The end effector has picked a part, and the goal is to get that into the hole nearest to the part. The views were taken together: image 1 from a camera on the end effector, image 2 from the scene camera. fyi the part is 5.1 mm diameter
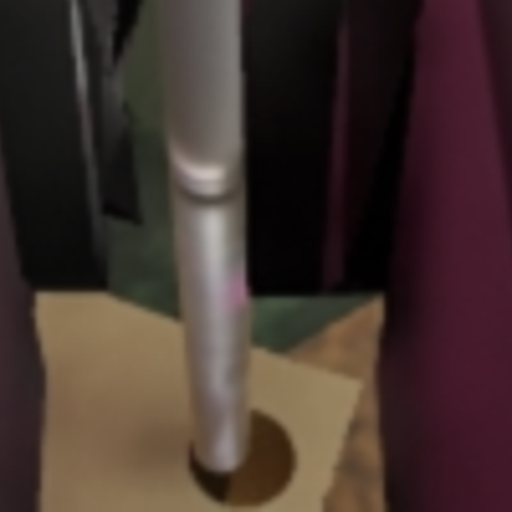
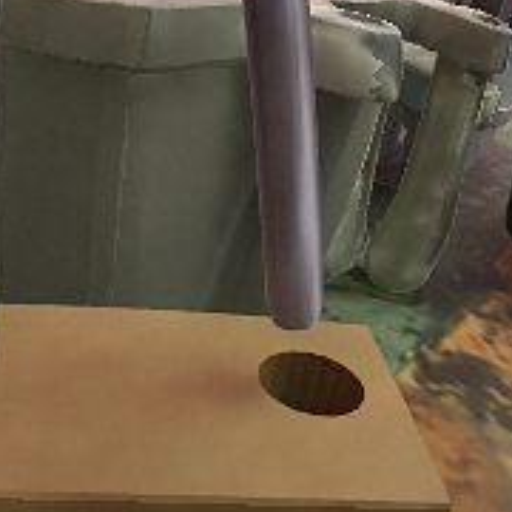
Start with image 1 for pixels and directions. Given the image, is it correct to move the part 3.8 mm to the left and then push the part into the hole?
Not yet. That move goes the wrong way. Swing the part's rear end 11.7° to the right and 6.8° toward the bottom of the picture, pivoting on its leading end. Move the part 3.8 mm to the right. Then guide it straight in.
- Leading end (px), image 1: (220, 451)
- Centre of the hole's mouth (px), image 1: (242, 458)
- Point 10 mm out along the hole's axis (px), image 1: (264, 449)
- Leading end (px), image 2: (295, 318)
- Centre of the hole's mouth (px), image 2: (311, 382)
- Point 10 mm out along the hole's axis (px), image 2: (334, 296)
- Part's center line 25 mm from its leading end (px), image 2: (279, 50)
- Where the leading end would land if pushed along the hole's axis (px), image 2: (279, 387)
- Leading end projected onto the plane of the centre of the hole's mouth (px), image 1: (205, 457)
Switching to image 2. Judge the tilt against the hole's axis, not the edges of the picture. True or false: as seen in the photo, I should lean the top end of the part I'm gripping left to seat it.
False
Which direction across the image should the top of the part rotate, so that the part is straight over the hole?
Right
